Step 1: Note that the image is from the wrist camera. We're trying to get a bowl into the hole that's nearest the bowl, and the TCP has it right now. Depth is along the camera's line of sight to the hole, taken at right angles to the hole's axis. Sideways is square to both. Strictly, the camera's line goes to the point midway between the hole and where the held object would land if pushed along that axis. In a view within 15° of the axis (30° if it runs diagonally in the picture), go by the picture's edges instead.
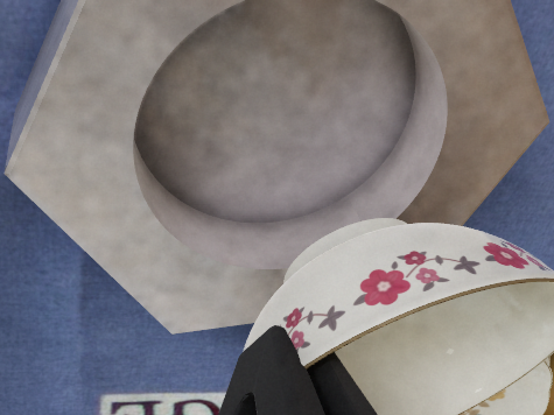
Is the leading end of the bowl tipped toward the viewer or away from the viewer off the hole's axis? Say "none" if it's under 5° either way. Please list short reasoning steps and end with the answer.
If it were straight, the bowl would be seen about 44° from end-on
It's seen about 63° from end-on
Its back end leans 63 - 44 = 19° away from the viewer, so its leading end points toward the viewer
Answer: toward

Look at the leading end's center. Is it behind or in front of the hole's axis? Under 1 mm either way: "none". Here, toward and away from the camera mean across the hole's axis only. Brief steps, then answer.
Leading end at (349, 262), hole at (295, 147)
Gap along the axis ≈ 14.9 mm
Pushed straight in, it lands at (334, 229)
Its miss has a component of 90.9 px away from the viewer
Scale that way ≈ 2.88 px/mm
Offset = 90.9 / 2.88 = 31.6 mm
Answer: behind

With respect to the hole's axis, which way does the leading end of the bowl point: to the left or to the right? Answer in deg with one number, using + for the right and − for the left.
-2

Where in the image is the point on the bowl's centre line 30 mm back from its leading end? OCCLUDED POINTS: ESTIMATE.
(396, 359)

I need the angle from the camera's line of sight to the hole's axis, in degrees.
34°

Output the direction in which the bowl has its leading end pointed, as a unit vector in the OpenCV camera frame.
[-0.33, -0.77, 0.54]

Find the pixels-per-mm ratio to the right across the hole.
3.9

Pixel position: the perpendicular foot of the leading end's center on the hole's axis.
(309, 178)

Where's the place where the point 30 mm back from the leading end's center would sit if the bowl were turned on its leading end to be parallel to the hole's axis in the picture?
(385, 343)

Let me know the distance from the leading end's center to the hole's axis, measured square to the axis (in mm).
31.6 mm
